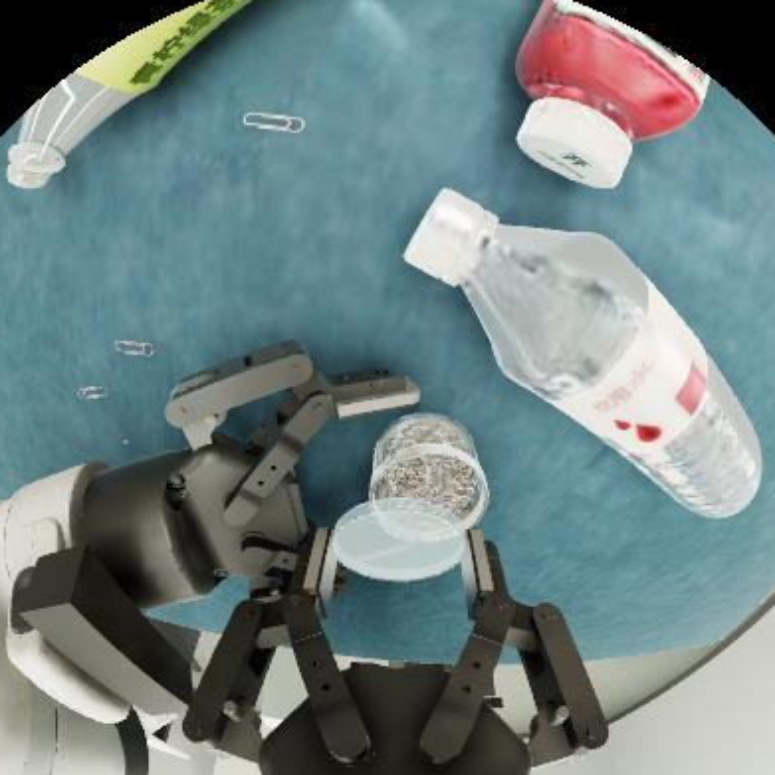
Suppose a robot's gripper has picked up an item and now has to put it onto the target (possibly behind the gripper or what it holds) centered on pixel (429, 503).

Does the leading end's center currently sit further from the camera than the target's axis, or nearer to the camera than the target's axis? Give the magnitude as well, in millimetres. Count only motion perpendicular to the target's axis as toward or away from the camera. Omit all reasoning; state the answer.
10.2 mm further
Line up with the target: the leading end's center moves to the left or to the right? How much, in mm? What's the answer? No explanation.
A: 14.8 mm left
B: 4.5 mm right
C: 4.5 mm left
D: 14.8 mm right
D
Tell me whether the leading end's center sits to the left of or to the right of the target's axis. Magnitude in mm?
14.8 mm left
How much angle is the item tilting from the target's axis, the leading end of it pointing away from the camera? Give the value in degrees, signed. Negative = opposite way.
-10
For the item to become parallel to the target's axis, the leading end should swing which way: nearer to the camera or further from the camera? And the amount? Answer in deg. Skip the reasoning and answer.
10° further
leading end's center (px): (399, 538)
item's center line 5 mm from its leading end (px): (399, 547)
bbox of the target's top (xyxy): [368, 453, 488, 544]
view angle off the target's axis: 42°
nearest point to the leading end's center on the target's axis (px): (430, 522)
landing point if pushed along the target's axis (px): (399, 520)
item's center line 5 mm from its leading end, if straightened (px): (399, 546)
